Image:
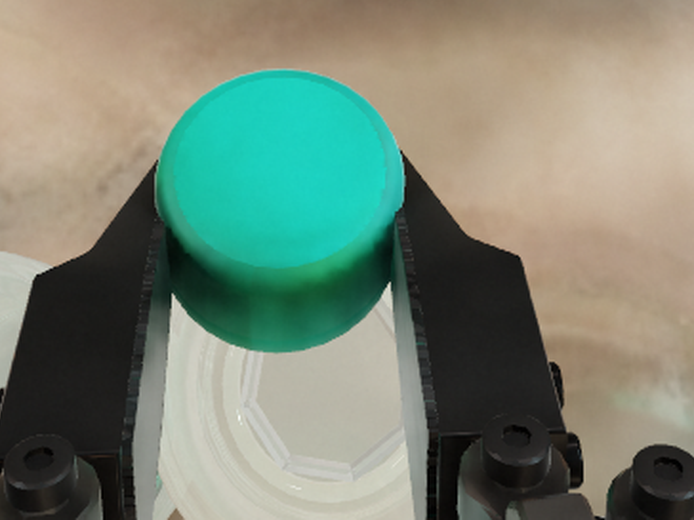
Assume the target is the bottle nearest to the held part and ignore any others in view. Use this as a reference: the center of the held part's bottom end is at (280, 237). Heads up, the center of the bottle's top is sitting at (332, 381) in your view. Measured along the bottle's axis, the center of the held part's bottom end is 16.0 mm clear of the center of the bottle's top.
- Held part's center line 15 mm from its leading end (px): (280, 179)
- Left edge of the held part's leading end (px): (161, 235)
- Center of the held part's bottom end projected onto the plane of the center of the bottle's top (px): (283, 248)
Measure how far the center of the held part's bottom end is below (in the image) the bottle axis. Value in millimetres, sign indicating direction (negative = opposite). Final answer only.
-17.3
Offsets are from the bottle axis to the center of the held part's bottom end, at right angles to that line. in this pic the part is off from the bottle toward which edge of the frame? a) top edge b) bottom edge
a
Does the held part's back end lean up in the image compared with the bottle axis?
Yes
